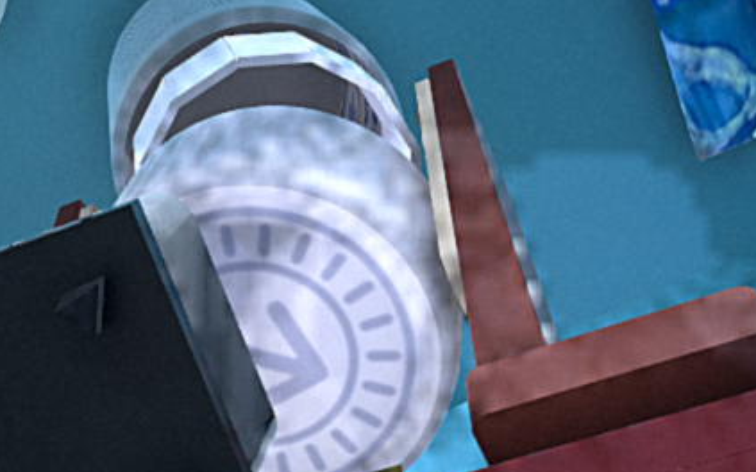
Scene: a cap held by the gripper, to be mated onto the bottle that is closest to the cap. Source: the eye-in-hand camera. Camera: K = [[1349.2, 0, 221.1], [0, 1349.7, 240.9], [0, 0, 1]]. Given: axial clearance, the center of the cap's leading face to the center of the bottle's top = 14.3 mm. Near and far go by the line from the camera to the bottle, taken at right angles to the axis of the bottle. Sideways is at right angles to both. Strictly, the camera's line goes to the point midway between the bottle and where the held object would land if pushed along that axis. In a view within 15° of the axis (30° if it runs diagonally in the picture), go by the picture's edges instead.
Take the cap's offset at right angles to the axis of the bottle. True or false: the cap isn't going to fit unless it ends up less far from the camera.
True

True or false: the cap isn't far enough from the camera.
False

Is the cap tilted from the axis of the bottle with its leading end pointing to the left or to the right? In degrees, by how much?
14.9 degrees right

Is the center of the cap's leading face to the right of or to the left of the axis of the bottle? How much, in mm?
4.8 mm left

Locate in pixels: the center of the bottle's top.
(281, 196)

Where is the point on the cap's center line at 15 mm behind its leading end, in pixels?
(266, 325)

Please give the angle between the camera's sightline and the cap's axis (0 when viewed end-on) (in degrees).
23.6

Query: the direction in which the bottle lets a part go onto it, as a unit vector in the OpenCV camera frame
[-0.09, -0.28, 0.95]

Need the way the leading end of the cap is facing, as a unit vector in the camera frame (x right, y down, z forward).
[0.16, -0.36, 0.92]

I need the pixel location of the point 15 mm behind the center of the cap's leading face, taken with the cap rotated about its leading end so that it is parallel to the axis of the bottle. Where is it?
(297, 316)

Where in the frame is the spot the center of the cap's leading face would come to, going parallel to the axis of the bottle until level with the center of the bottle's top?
(267, 246)
